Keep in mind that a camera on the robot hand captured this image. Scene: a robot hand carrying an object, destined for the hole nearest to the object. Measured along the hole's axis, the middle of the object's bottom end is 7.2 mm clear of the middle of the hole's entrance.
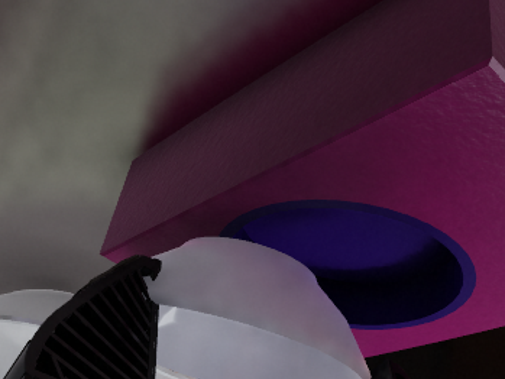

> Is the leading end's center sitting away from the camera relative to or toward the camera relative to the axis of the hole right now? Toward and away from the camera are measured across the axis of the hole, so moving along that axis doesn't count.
Toward
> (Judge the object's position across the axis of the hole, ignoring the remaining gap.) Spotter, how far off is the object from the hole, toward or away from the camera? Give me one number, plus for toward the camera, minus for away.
+7.2 mm
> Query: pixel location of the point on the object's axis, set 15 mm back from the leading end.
(232, 324)
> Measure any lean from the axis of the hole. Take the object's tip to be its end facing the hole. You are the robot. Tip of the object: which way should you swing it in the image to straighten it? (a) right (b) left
b
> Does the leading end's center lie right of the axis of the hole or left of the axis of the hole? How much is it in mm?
Left, 24.6 mm
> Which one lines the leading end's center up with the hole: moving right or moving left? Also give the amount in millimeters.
Right, 24.6 mm
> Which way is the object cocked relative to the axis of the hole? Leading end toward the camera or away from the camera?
Toward
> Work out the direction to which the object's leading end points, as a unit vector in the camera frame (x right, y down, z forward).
[0.25, -0.86, 0.45]
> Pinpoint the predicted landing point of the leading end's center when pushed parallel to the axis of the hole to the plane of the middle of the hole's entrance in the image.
(253, 244)
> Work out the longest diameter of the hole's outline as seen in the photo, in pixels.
238 px
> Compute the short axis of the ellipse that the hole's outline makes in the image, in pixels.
113 px
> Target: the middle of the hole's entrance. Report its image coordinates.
(344, 274)
